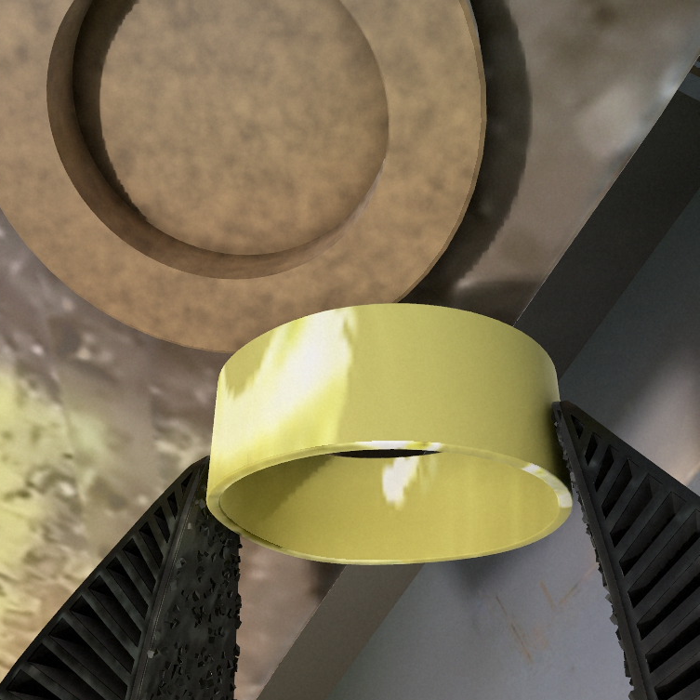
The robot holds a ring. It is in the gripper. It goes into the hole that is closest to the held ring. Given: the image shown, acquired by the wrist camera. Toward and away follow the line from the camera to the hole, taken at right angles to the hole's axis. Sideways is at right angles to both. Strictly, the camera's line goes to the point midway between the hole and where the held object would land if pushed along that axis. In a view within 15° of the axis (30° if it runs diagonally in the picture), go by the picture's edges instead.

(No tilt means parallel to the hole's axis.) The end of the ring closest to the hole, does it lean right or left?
It leans left.
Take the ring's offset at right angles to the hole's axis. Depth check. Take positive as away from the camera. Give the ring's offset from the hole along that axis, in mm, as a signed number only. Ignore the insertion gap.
+24.8
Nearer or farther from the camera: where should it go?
nearer
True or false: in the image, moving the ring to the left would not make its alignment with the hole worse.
True
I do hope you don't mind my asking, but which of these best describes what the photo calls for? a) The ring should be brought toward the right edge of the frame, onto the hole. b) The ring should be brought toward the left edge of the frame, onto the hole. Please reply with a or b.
b
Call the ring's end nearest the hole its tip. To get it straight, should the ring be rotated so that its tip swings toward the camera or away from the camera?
Away from the camera
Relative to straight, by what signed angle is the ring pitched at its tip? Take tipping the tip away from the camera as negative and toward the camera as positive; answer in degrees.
+25°
